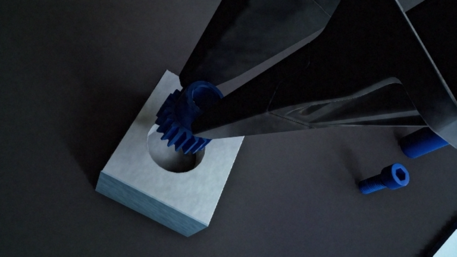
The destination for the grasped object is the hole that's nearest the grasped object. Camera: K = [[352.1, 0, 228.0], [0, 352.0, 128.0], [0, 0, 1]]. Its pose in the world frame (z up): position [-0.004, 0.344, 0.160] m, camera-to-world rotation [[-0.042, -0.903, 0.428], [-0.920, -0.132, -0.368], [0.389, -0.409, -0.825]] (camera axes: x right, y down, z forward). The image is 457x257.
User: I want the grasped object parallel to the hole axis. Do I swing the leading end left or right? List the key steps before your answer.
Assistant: Leading end at (183,127)
20 mm back along its center line: (206,100)
If it were straight, that would be at (200,102)
The difference has a component of 7.1 px right
At about 2.87 px/mm, that's 7.1 / 2.87 = 2.5 mm
Its back end leans asin(2.5 / 20) = 7° that way, so its leading end points left
Final answer: Right
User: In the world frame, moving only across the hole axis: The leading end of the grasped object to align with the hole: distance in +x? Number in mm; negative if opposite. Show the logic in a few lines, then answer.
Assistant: Move right ≈ 1.7 mm, along [-0.05, -1.00, 0.00]
Move down in the image ≈ 0.8 mm, along [-1.00, 0.05, 0.00]
x: 1.7 × -0.05 + 0.8 × -1.0 = -0.9 mm
Final answer: -0.9
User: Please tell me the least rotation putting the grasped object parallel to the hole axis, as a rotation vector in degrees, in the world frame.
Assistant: [-7, -5, 0]
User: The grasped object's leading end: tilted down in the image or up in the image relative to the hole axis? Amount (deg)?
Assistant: Down, 5 degrees
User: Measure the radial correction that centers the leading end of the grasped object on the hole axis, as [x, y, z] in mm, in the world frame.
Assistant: [-0.9, -1.6, 0.0]
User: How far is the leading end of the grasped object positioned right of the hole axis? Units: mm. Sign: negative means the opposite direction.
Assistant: -1.7
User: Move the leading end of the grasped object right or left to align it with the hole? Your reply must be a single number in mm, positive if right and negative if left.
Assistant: +1.7
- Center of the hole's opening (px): (176,144)
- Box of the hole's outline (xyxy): [146, 117, 205, 172]
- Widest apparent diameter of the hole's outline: 60 px
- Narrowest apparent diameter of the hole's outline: 53 px
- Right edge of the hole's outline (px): (205,148)
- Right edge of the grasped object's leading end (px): (209,133)
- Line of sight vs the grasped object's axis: 38 degrees
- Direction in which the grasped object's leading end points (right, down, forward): [-0.50, 0.46, 0.74]
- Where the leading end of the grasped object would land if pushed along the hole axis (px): (173,141)
